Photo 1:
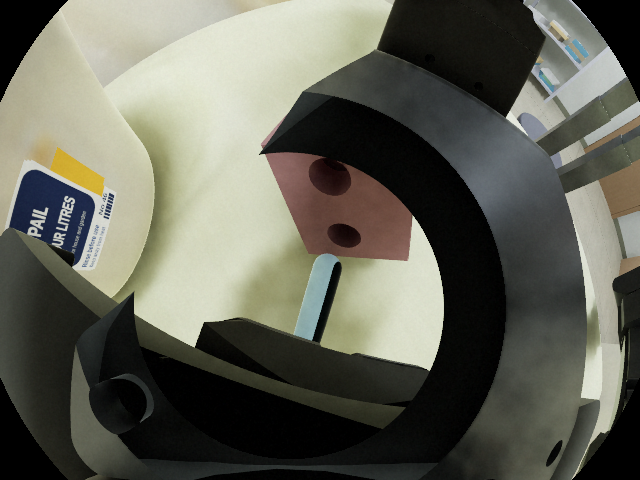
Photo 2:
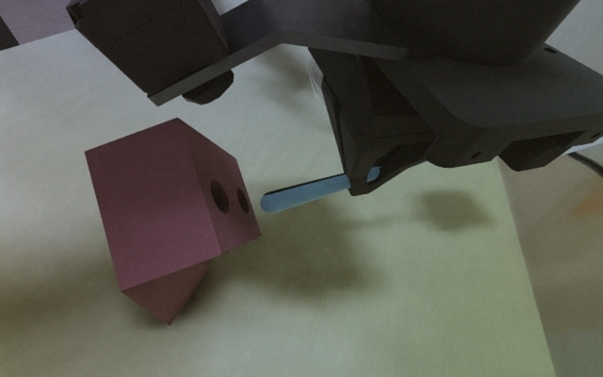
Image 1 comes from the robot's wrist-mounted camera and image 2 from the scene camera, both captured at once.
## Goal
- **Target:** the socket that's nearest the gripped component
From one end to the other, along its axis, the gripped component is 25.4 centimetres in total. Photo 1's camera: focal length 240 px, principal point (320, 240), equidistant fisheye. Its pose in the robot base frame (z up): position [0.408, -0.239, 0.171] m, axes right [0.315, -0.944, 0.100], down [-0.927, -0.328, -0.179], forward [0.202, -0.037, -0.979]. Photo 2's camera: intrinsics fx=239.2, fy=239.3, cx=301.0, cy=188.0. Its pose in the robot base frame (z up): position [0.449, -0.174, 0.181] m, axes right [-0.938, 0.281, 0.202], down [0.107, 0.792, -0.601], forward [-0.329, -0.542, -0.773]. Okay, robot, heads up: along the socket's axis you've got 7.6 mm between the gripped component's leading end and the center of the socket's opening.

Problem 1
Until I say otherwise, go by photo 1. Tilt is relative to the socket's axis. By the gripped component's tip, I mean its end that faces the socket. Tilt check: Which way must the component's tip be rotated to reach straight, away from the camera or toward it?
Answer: The tip must be rotated 8° away from the camera.

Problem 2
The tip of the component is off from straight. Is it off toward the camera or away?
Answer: toward

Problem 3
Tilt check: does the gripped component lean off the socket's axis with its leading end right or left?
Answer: Right

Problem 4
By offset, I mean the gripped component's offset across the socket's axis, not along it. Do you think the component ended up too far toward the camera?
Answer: No

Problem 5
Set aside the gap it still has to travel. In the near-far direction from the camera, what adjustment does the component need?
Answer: Move it nearer the camera.
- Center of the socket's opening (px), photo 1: (343, 236)
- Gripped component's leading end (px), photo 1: (331, 255)
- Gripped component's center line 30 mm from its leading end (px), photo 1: (312, 315)
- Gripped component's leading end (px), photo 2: (260, 205)
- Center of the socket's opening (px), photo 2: (242, 200)
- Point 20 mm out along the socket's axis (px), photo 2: (275, 188)
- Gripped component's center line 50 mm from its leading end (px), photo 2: (339, 184)
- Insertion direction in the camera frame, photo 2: [-0.94, 0.34, 0.01]
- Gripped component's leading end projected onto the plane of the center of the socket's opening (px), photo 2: (248, 210)
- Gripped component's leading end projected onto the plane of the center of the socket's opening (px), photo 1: (334, 243)

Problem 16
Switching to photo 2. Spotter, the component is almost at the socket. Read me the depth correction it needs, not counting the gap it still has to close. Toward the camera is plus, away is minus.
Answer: +5.1 mm

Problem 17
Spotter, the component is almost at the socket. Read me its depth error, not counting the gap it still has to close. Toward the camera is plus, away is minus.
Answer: -5.1 mm
